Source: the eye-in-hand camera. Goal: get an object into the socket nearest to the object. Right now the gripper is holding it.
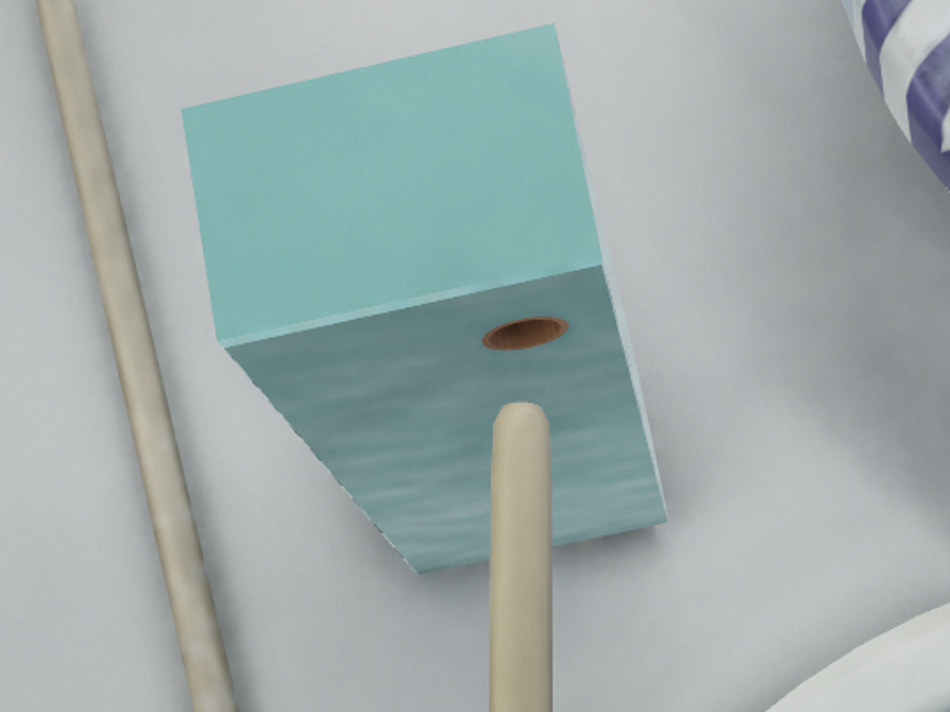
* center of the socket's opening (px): (525, 333)
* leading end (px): (521, 410)
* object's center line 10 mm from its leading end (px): (521, 529)
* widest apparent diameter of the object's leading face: 56 px
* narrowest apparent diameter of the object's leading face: 21 px
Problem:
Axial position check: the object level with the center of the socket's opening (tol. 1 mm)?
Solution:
no
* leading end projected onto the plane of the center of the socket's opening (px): (505, 325)
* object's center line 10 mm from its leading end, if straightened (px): (544, 530)
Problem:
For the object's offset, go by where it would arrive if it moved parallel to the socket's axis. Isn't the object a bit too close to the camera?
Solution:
Yes
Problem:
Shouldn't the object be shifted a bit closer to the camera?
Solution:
No
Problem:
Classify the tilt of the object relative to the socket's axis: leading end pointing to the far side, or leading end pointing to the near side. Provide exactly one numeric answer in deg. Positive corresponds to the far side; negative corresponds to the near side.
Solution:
5
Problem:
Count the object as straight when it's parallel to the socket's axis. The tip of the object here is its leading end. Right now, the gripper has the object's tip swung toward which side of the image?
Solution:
Right
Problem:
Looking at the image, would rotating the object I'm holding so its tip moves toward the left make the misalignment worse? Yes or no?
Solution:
No
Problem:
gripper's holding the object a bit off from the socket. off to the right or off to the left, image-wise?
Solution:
to the left
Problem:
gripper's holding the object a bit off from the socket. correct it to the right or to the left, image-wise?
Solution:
to the right
